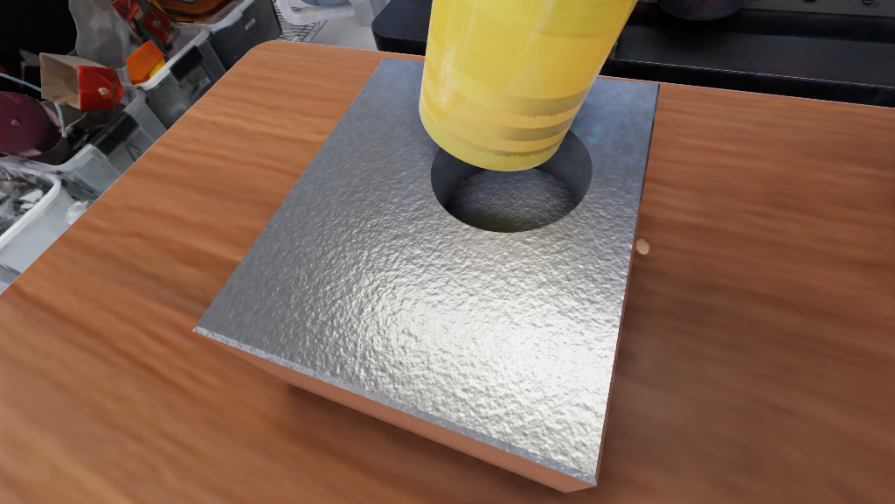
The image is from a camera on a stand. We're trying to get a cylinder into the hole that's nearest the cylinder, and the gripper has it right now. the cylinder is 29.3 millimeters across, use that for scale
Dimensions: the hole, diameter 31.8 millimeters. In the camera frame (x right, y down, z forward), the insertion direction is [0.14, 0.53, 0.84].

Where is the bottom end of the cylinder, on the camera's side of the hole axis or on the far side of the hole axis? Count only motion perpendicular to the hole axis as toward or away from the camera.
Far side

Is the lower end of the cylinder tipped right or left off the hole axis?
Left

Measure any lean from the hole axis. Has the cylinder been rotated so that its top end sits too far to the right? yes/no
yes
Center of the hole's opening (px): [508, 167]
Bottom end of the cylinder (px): [490, 118]
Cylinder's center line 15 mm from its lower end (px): [513, 47]
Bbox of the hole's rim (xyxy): [430, 114, 591, 232]
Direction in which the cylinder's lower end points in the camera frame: [-0.17, 0.52, 0.83]
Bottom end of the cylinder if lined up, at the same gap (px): [508, 147]
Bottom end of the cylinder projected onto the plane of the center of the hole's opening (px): [492, 138]
